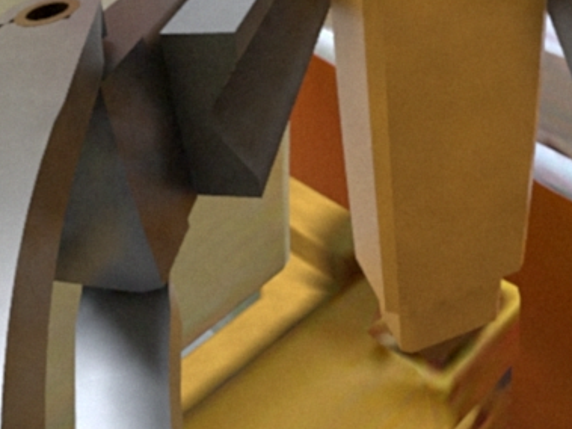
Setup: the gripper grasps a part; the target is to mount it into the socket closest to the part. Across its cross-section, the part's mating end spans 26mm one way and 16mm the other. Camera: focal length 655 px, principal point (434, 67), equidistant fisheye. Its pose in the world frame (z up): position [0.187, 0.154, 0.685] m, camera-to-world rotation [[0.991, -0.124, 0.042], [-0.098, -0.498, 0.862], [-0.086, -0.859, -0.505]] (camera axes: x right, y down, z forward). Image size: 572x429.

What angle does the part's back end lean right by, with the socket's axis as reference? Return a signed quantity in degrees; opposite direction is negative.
5
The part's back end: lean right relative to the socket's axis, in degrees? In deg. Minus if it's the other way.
5
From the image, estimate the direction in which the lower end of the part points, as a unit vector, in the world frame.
[-0.08, -0.01, -1.00]
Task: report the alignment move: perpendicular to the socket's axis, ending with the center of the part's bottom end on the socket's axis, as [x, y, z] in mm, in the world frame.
[1.0, 5.0, 0.0]
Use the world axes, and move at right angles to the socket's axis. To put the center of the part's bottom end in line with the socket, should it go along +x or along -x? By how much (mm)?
+x, 1.0 mm
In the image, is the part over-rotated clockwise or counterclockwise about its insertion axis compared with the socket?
clockwise
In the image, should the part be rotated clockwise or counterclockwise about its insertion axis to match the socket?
counterclockwise
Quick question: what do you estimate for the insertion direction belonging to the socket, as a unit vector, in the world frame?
[0.00, 0.00, -1.00]
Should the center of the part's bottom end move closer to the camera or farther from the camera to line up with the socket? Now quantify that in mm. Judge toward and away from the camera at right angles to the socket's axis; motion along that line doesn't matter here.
Farther, 5.0 mm
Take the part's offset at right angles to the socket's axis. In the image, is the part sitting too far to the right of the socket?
No
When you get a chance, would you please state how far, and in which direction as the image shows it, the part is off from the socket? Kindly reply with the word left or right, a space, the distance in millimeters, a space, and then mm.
left 1.0 mm
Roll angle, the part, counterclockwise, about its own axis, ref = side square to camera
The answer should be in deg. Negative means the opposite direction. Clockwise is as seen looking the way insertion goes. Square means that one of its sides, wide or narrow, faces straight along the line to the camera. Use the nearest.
26
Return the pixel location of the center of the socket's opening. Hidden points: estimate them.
(443, 313)
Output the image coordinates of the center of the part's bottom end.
(439, 313)
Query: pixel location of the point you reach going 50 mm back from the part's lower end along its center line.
(439, 152)
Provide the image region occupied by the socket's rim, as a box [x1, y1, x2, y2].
[383, 267, 501, 364]
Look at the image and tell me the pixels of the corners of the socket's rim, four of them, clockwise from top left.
(383, 330), (450, 267), (501, 294), (435, 364)
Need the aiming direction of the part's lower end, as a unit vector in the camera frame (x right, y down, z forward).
[0.01, 0.87, 0.49]
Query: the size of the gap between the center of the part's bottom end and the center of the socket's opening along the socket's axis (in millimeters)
6.3 mm
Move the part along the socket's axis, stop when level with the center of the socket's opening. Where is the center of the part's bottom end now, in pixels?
(441, 328)
